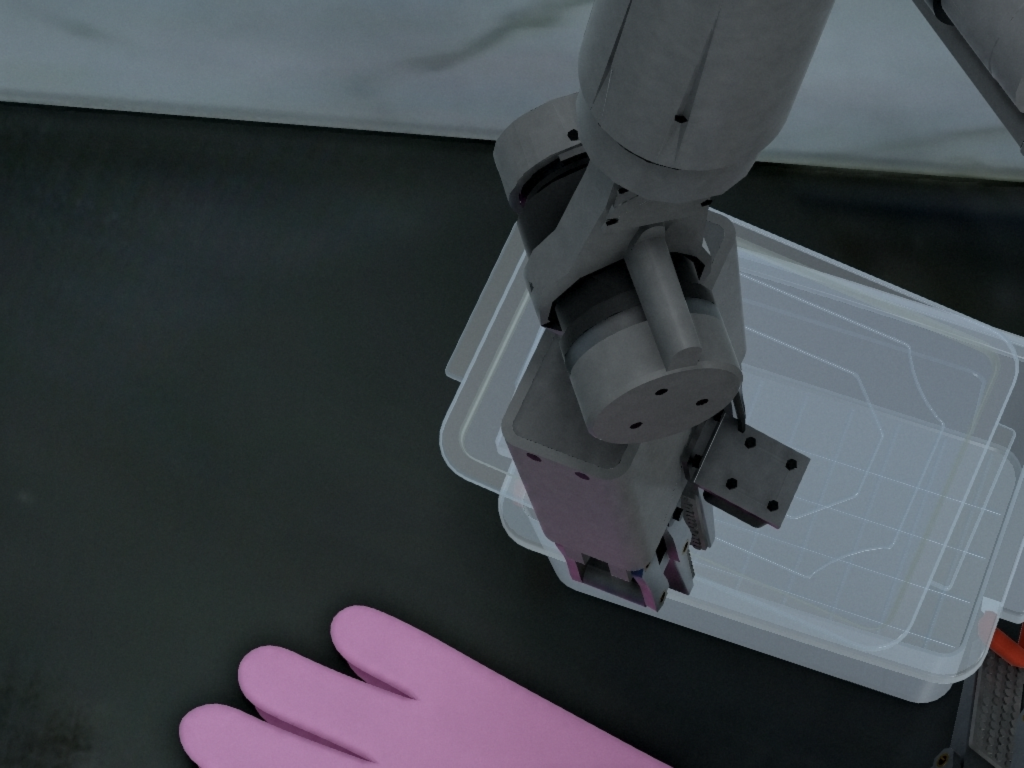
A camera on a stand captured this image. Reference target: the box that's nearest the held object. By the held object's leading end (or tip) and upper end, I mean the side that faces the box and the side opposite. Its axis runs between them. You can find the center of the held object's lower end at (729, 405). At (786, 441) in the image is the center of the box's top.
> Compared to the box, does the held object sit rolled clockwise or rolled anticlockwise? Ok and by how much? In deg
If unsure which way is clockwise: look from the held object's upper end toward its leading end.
3 degrees clockwise

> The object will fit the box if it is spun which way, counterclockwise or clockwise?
counterclockwise

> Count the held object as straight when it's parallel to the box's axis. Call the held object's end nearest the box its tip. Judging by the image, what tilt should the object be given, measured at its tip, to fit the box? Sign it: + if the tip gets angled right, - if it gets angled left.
6°

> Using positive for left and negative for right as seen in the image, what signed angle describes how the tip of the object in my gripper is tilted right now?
6°

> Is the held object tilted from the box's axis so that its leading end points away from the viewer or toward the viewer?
away

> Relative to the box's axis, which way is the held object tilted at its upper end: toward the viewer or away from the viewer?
toward

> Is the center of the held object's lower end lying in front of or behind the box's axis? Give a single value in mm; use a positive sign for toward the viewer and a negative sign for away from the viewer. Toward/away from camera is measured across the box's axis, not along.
-10.3

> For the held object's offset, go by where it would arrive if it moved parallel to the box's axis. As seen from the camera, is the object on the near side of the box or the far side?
far

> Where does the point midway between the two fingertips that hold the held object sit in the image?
(672, 551)

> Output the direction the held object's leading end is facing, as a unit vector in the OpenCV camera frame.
[-0.03, 0.32, 0.95]

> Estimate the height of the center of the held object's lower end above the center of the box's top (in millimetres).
14.0

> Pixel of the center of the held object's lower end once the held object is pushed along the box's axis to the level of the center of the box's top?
(730, 418)
